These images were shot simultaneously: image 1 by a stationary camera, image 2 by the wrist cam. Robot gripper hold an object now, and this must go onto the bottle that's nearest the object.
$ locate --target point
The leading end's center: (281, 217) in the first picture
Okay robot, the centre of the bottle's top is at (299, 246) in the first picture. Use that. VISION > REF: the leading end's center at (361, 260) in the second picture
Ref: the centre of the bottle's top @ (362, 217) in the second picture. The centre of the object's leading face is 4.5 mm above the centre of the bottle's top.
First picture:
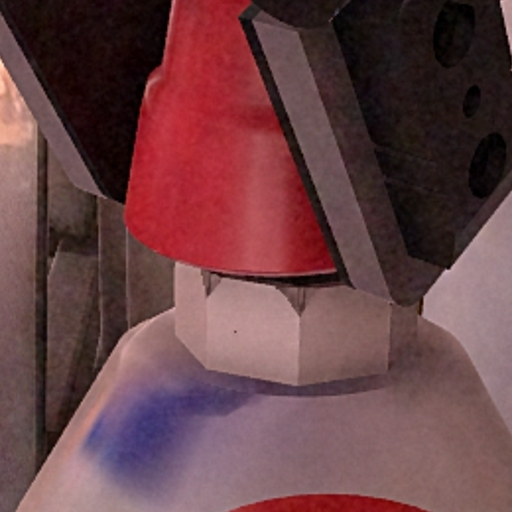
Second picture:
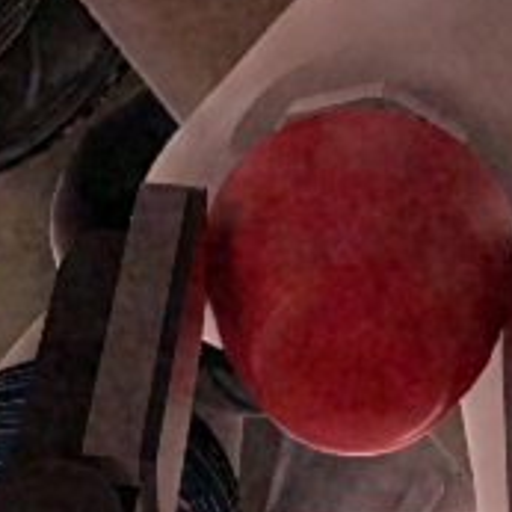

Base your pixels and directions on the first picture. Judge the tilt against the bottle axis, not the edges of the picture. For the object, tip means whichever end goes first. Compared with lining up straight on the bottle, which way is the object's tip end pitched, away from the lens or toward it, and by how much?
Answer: Away from the lens, 4°
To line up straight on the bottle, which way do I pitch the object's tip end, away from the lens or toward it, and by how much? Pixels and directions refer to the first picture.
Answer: Toward the lens, 4°
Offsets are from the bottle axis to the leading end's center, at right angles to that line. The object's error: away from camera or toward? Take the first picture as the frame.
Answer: Toward the camera.
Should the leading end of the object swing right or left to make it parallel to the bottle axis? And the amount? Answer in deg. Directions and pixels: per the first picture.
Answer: 3 degrees left
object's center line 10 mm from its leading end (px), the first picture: (279, 133)
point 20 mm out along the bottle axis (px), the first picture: (304, 77)
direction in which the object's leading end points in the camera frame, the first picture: [-0.03, 0.89, 0.45]
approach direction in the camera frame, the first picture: [-0.07, 0.92, 0.38]
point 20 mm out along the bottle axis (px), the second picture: (356, 264)
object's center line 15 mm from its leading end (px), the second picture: (358, 311)
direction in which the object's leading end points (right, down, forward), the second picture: [0.03, -0.31, 0.95]
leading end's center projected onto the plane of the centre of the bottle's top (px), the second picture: (362, 250)
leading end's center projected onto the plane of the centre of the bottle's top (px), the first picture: (280, 254)
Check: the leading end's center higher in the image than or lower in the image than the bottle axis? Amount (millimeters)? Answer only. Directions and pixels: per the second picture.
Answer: 3.8 mm lower
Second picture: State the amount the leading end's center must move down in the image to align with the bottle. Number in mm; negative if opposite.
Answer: -3.8
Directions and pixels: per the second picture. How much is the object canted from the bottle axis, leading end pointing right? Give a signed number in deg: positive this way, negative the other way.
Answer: 0
